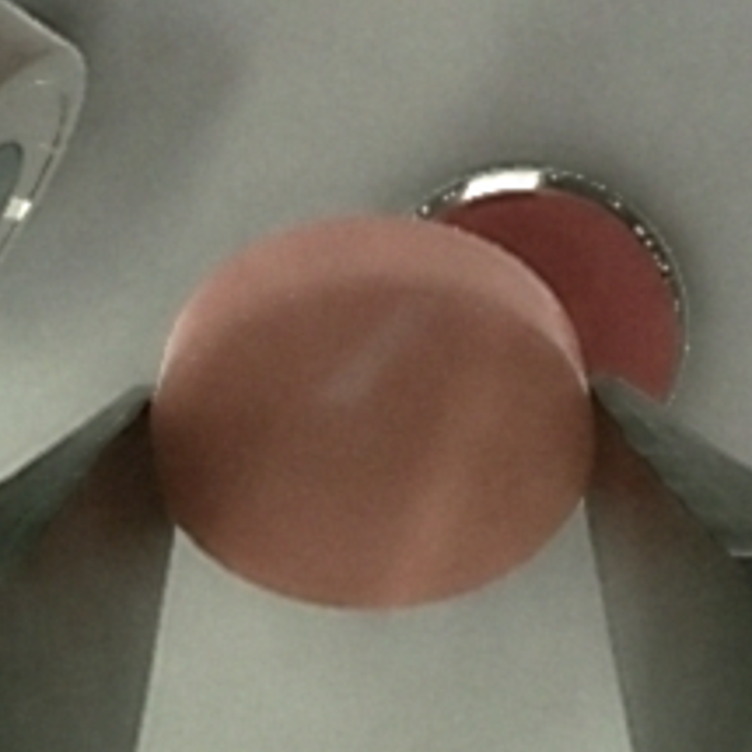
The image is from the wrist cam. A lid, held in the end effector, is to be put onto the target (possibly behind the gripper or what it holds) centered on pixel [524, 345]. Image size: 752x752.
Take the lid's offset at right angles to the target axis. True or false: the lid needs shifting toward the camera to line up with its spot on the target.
False

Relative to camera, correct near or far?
Far

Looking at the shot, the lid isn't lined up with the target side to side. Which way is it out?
Left

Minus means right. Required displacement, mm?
-22 mm

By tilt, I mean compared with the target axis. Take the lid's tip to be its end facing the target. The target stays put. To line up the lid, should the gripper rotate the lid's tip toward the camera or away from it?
Rotate the tip 21° away from the camera.

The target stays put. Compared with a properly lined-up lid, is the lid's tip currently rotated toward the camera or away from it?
The tip is rotated 21° toward the camera.

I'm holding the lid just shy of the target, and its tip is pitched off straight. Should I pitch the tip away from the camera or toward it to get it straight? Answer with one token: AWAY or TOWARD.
AWAY
